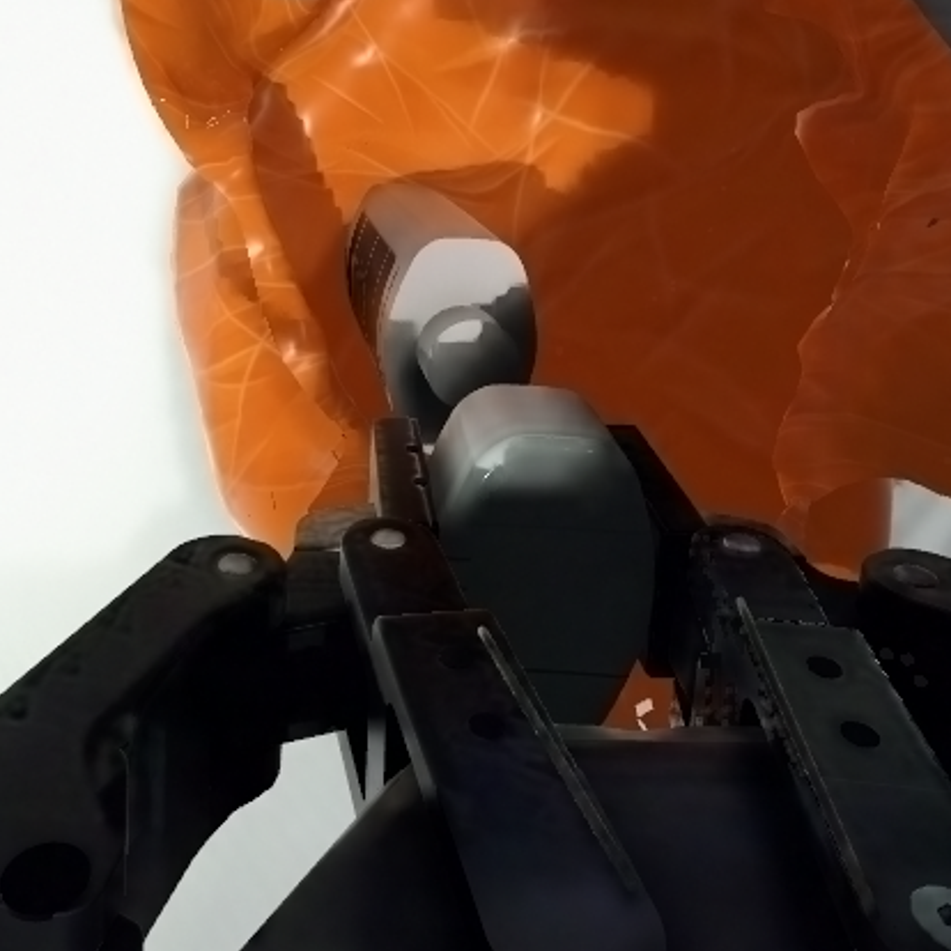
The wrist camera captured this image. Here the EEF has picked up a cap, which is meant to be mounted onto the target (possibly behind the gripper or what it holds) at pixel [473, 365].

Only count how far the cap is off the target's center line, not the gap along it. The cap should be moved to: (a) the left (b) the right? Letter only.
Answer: b

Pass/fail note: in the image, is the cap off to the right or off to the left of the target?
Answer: Off to the left

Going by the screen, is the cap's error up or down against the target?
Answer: The error is down on the screen.

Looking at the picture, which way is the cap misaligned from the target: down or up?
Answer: Down
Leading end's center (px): (514,526)
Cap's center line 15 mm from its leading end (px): (533,578)
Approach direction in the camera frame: [-0.10, -0.17, 0.98]
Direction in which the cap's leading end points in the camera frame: [-0.03, -0.20, 0.98]
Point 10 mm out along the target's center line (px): (485,382)
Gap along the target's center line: 4.18 cm
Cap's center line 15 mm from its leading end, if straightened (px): (541,575)
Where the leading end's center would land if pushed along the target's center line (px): (459,429)
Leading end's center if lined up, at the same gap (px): (532,447)
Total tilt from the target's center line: 4.6°
